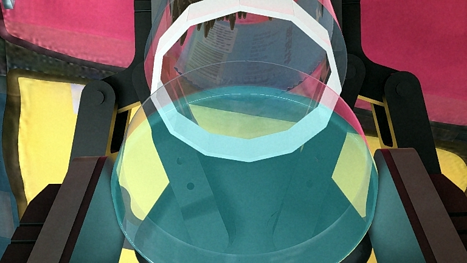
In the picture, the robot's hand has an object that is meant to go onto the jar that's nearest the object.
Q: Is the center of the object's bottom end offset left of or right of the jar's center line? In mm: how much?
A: 0 mm

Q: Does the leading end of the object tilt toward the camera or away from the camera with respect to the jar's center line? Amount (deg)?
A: Away, 7 degrees

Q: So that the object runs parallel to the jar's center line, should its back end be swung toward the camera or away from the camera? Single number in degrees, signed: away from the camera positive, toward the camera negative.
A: 7

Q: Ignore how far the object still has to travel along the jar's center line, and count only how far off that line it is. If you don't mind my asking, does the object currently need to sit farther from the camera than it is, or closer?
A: closer
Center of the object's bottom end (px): x=243, y=171
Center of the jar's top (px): x=244, y=94
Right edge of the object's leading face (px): x=366, y=171
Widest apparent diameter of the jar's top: 189 px
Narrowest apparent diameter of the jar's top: 155 px
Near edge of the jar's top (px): x=245, y=6
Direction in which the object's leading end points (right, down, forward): [0.01, -0.55, 0.84]
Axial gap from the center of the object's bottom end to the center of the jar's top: 23 mm
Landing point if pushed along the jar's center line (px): x=244, y=108
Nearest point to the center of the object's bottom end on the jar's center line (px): x=244, y=155
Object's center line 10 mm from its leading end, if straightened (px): x=243, y=205
